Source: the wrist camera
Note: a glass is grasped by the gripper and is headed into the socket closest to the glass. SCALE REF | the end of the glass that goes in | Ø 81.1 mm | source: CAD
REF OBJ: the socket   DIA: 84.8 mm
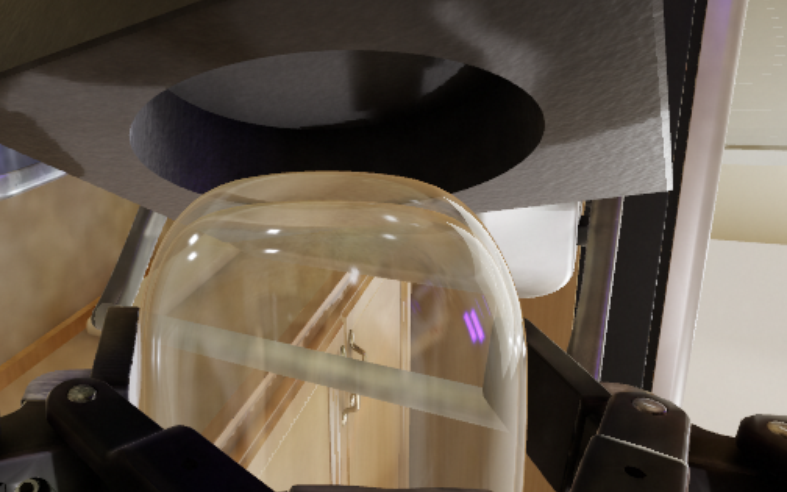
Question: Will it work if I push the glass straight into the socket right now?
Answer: No. Tilt the glass's tail end 8 deg nearer to the camera, pivoting on its leading end. Shift the glass 13.3 mm nearer to the camera. Then push it straight in.
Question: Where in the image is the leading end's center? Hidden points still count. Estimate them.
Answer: (322, 190)
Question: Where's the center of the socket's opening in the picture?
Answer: (325, 151)
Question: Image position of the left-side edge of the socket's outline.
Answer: (136, 155)
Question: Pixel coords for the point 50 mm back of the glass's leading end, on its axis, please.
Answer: (321, 410)
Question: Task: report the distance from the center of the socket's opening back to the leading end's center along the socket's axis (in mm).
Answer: 4.2 mm
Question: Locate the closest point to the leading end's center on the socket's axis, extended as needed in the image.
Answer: (325, 170)
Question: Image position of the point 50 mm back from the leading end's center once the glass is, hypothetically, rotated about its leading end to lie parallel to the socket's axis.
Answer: (322, 412)
